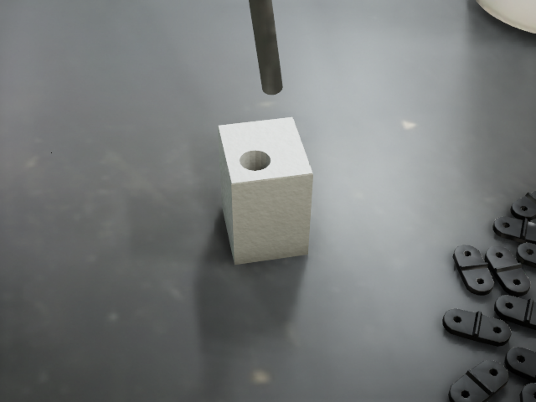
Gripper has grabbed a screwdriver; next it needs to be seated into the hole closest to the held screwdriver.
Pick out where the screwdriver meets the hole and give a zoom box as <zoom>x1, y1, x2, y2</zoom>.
<zoom>140, 0, 370, 230</zoom>
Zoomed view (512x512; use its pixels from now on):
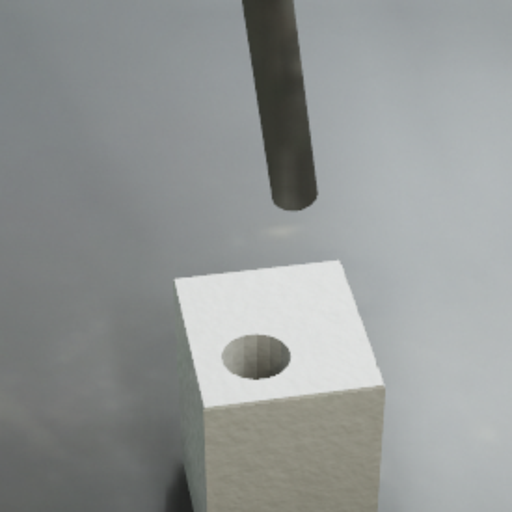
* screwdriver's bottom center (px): [295, 199]
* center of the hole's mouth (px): [256, 356]
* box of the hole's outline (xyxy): [221, 333, 291, 379]
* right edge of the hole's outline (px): [291, 356]
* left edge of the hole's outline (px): [221, 356]
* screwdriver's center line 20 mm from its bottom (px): [279, 82]
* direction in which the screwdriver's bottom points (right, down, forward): [0.11, 0.67, 0.73]
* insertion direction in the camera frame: [-0.01, 0.72, 0.69]
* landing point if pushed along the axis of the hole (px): [293, 342]
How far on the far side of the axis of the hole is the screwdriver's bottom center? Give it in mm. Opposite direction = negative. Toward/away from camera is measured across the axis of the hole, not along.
+3
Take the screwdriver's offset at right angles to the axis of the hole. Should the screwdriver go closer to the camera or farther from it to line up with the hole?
Closer
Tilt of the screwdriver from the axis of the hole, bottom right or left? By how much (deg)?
7° right
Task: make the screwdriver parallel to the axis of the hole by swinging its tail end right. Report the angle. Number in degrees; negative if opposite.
+7
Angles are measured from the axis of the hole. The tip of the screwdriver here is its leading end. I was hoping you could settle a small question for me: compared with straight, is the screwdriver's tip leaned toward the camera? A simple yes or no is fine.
No
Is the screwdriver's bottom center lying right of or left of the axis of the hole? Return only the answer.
right
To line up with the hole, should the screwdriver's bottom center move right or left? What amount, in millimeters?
6 mm left
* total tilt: 8°
